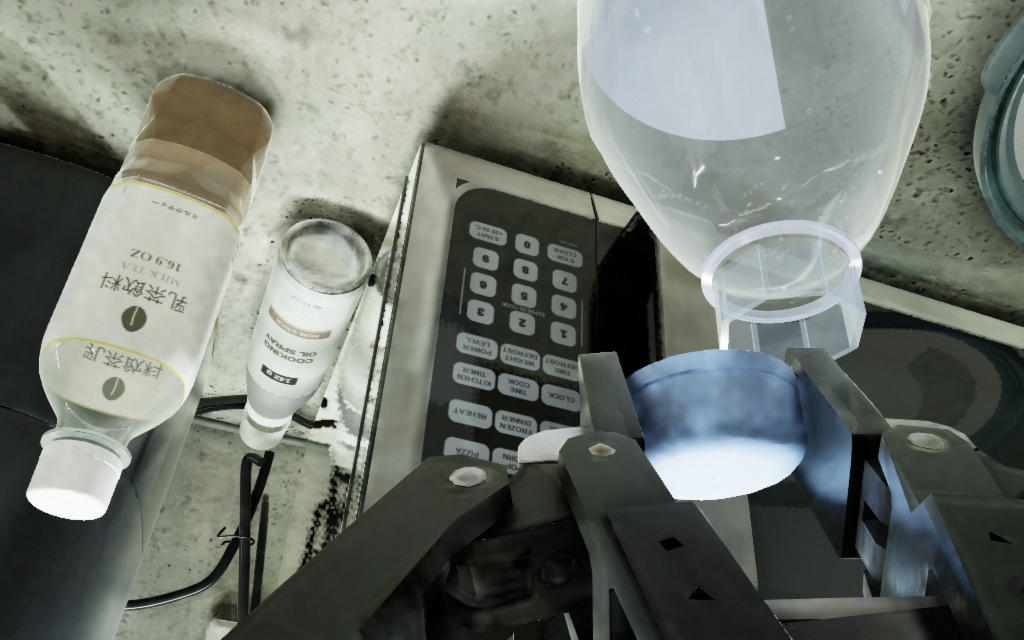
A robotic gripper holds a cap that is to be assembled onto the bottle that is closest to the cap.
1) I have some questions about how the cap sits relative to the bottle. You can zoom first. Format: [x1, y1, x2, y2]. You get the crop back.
[514, 100, 1024, 610]
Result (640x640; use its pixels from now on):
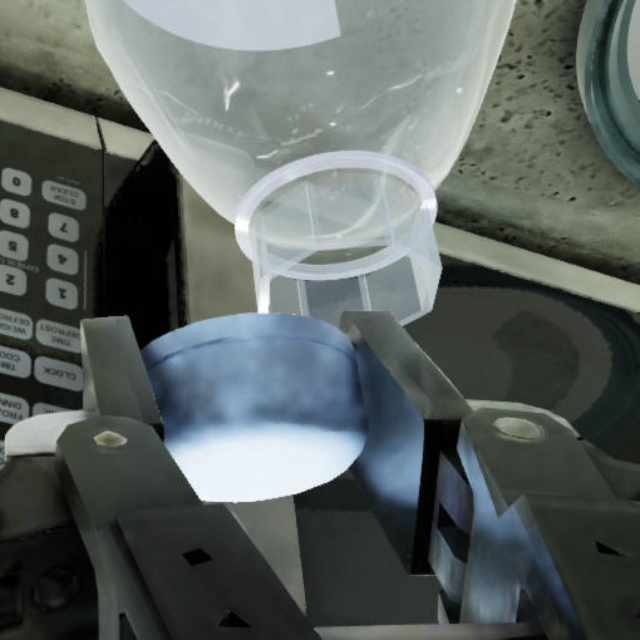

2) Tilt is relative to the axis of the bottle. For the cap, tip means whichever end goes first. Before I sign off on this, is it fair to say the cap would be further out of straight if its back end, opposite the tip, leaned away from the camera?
Yes

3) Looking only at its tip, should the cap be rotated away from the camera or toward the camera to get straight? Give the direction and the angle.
Away from the camera, 6°
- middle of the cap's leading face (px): (237, 365)

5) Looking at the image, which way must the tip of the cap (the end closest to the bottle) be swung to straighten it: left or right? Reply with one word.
right

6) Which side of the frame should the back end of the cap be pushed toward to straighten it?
Left
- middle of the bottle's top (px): (347, 295)
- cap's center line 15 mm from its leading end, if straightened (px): (245, 458)

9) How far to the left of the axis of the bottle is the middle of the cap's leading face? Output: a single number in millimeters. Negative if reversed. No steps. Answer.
17
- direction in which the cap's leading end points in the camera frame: [-0.02, -0.85, 0.53]
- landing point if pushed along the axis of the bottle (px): (232, 305)
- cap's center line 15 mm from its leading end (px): (252, 462)
